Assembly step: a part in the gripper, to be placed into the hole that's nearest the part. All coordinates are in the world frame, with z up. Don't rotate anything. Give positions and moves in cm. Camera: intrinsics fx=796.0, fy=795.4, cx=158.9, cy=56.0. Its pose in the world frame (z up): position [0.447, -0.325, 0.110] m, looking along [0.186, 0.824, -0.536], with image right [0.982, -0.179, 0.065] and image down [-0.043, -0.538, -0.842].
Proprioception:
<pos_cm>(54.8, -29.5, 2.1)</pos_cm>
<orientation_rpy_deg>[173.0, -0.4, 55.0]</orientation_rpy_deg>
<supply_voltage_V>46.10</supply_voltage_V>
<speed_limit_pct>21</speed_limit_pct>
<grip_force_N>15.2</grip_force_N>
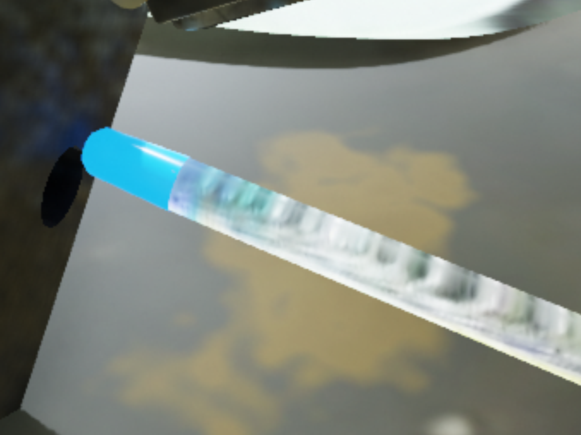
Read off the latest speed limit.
21%
